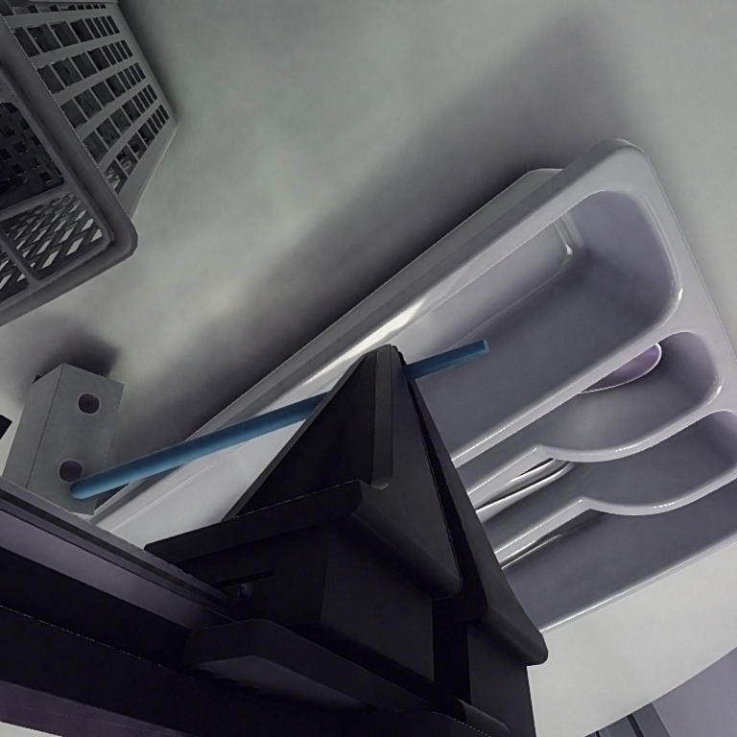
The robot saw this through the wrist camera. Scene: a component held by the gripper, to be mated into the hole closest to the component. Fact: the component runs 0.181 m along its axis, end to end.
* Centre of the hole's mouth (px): (70, 471)
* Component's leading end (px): (78, 490)
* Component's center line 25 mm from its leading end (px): (114, 477)
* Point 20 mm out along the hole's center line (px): (93, 462)
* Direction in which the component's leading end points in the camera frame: [-0.82, 0.31, 0.48]
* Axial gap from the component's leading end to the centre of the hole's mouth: 2 mm
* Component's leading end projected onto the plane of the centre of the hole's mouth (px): (76, 490)
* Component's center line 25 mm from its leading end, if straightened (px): (108, 479)
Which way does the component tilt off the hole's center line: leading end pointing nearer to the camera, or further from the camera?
Nearer
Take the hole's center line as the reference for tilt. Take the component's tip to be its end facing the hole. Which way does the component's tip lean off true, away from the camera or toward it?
Toward
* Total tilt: 6°
